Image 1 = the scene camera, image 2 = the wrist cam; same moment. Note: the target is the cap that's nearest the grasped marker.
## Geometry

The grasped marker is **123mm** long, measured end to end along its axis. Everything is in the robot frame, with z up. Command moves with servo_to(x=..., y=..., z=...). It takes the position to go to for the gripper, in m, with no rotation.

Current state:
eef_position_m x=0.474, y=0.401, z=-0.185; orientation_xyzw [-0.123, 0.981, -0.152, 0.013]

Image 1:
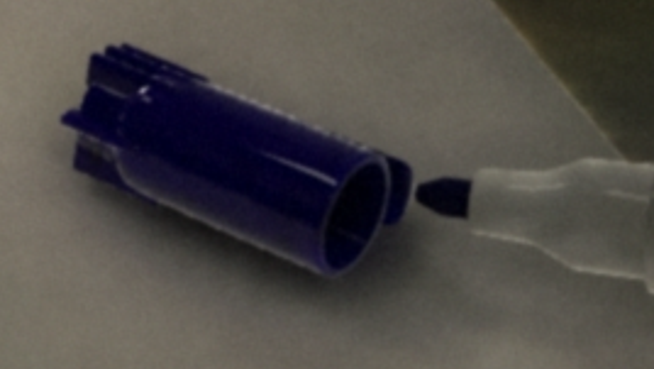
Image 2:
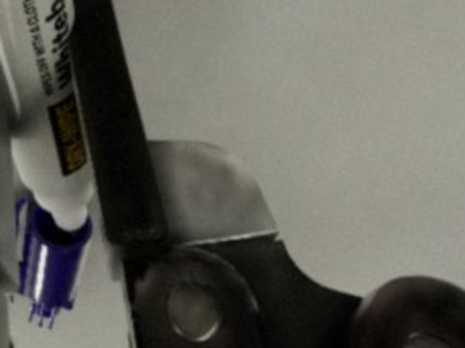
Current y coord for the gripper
0.401 m
